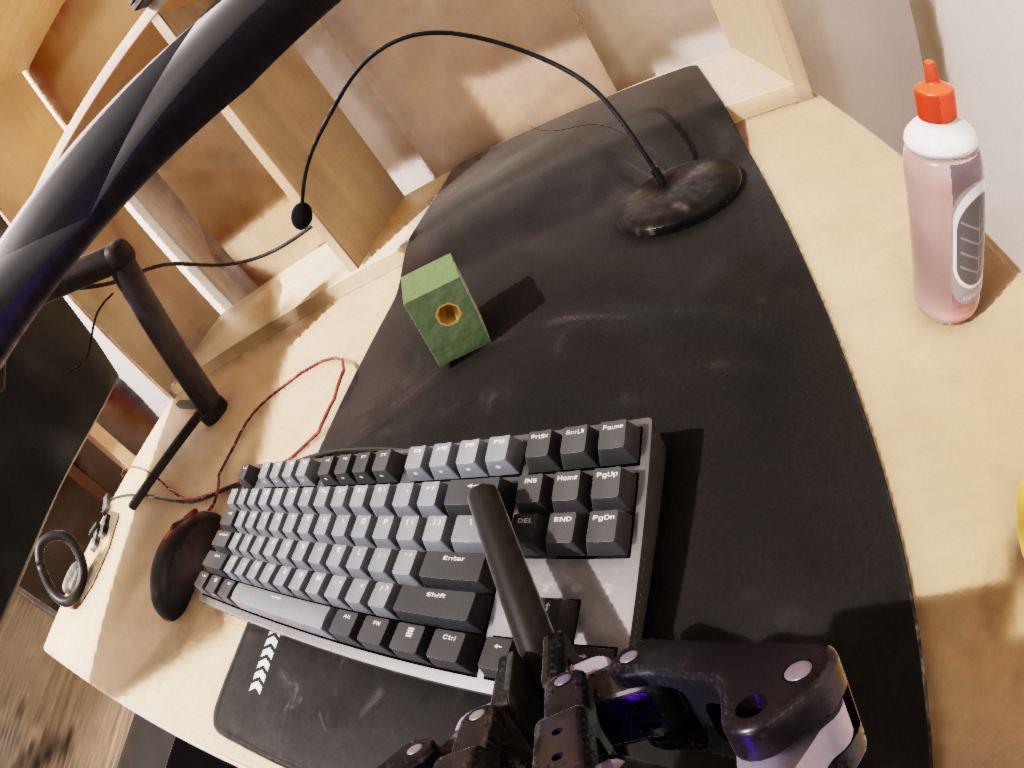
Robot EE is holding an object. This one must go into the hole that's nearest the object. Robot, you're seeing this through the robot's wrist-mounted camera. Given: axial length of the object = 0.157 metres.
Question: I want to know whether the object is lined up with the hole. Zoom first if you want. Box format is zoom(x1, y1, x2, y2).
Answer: zoom(230, 240, 650, 660)
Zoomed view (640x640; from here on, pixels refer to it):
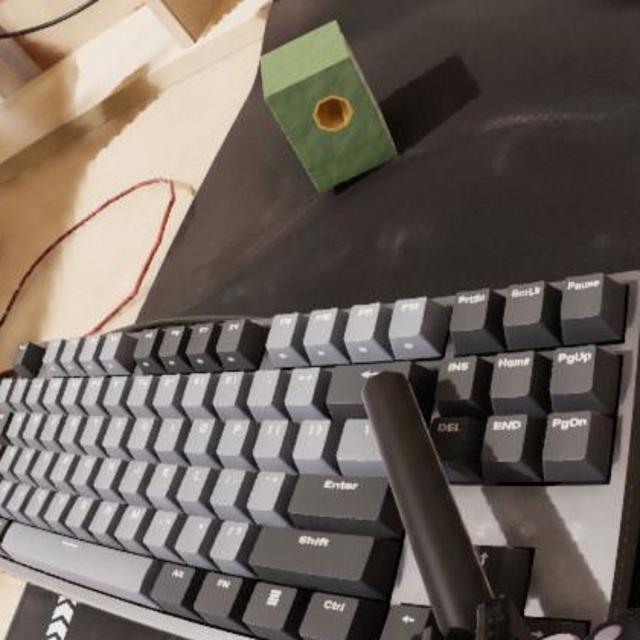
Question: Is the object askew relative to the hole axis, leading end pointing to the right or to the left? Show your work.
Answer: Leading end at (384, 385)
50 mm back along its center line: (432, 519)
If it were straight, that would be at (421, 522)
The difference has a component of 11.4 px to the right
At about 3.94 px/mm, that's 11.4 / 3.94 = 2.9 mm
Its rear end leans asin(2.9 / 50) = 3° that way, so its leading end points to the left
So: Left
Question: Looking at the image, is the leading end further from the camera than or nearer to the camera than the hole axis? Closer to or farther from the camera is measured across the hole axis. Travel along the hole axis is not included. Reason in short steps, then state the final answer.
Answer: Leading end at (384, 385), hole at (332, 113)
Gap along the axis ≈ 185.6 mm
Pushed straight in, it lands at (316, 110)
Its miss has a component of 7.2 px nearer to the camera
Scale that way ≈ 1.83 px/mm
Offset = 7.2 / 1.83 = 3.9 mm
So: Nearer
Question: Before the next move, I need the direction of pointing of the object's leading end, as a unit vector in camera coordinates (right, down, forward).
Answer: [-0.28, -0.54, 0.79]
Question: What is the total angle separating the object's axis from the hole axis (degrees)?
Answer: 3
